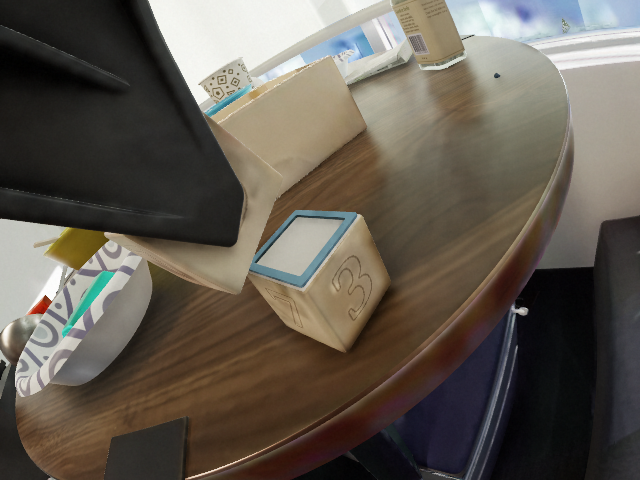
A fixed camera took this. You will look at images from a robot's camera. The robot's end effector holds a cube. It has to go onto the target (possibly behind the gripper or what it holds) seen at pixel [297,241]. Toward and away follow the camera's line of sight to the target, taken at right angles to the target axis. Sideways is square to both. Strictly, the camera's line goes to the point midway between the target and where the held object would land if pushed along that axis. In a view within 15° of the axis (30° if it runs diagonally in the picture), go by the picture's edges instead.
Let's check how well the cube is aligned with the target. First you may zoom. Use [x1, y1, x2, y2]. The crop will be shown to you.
[120, 100, 460, 440]
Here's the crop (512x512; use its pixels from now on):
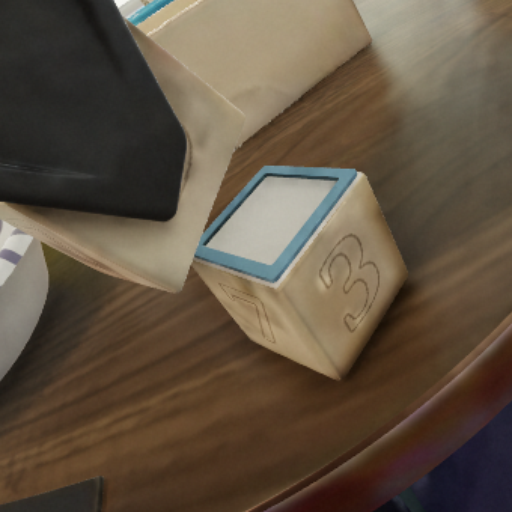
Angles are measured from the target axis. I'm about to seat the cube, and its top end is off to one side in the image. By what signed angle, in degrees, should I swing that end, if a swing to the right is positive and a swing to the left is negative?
20°
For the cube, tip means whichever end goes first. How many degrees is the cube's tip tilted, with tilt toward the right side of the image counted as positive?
20°
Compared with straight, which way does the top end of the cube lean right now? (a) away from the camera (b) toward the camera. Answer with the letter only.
b
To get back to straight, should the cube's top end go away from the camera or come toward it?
Away
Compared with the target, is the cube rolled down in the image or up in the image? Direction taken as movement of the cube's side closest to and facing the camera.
up
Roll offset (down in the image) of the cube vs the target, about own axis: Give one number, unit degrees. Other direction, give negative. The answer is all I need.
-5
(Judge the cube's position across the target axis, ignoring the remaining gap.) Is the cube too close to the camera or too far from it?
Too close
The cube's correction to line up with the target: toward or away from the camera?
Away
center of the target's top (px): (267,212)
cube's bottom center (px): (169,202)
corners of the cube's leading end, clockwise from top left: (161,138), (251,114), (182,296), (104,275)
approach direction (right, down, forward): [0.47, 0.72, 0.51]
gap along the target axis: 14.7 mm
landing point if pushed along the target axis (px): (215,259)
